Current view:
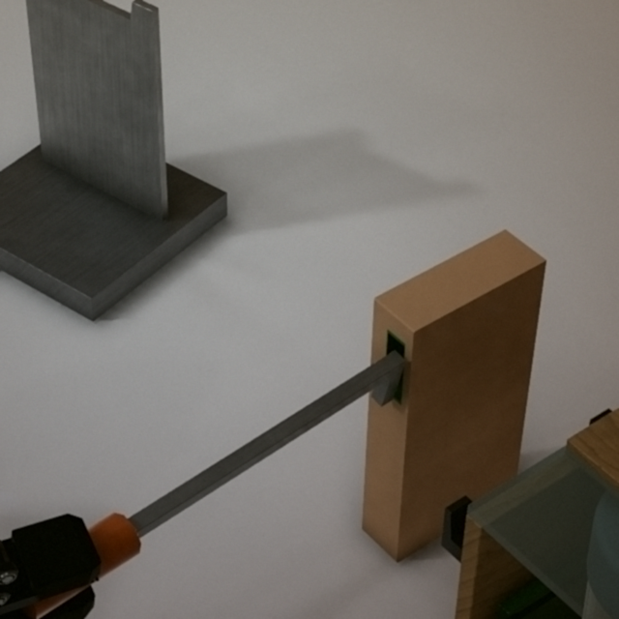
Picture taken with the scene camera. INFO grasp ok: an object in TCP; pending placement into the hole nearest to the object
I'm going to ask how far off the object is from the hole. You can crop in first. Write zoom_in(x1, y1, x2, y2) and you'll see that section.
zoom_in(200, 300, 460, 560)
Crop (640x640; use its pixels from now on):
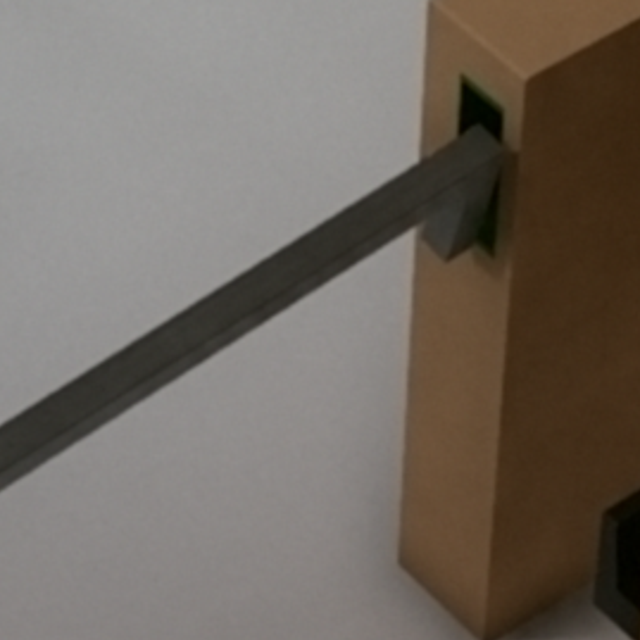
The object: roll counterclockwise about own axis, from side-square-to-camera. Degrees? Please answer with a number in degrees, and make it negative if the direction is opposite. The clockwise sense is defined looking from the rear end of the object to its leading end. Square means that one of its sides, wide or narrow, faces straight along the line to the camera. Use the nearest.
22
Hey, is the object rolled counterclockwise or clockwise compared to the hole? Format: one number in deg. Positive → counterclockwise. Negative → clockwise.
-13
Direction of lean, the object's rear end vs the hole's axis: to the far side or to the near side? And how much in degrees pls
1° to the near side
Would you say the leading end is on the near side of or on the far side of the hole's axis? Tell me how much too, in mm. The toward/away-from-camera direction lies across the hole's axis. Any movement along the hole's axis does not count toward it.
0.6 mm to the near side
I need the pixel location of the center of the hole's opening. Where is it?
[477, 166]
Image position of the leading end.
[477, 184]
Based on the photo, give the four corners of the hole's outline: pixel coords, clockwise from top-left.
[461, 80], [502, 114], [493, 251], [453, 216]
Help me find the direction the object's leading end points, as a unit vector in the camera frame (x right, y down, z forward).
[0.75, -0.45, 0.49]
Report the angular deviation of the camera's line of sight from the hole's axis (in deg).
61
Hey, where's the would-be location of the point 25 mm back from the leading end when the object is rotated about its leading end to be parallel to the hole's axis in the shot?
[316, 273]
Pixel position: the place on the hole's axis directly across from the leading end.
[467, 172]
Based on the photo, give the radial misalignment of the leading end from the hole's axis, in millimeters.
2.0
